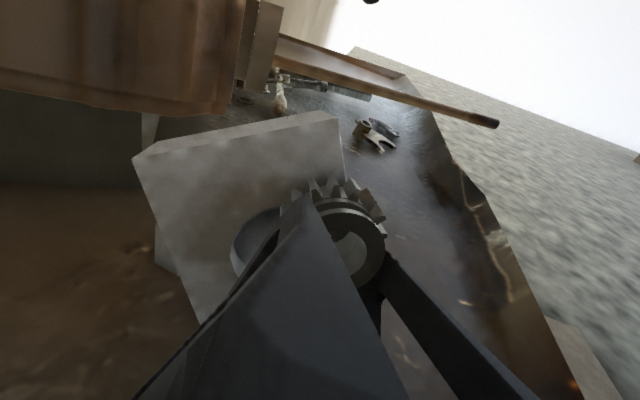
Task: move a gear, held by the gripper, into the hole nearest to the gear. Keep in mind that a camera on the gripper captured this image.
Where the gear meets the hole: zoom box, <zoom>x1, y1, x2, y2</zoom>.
<zoom>160, 10, 510, 360</zoom>
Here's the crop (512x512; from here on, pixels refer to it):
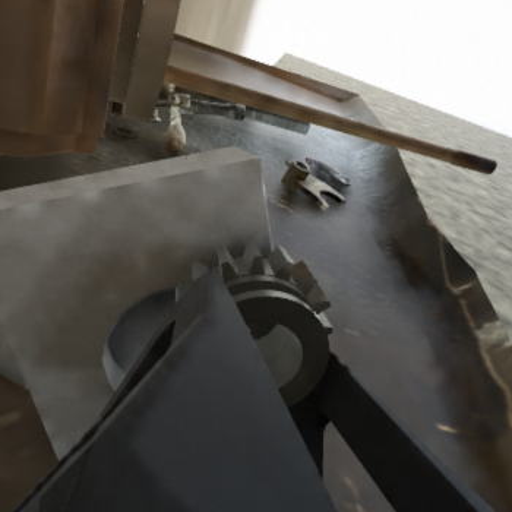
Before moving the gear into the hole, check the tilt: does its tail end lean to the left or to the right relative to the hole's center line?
left
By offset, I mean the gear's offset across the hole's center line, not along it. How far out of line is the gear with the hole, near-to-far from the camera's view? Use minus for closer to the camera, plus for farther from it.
-7 mm
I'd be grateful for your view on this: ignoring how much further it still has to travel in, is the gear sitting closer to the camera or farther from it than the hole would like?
closer
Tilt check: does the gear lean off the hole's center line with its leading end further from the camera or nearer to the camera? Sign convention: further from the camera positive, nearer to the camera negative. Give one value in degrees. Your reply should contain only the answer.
0
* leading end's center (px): (246, 311)
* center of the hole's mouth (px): (180, 355)
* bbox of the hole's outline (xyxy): [104, 287, 251, 416]
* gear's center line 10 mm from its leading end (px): (252, 331)
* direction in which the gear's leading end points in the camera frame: [-0.12, -0.39, 0.91]
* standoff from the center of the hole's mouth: 0.2 cm
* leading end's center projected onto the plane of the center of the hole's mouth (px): (244, 308)
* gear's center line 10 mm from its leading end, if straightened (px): (256, 329)
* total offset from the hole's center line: 2.1 cm
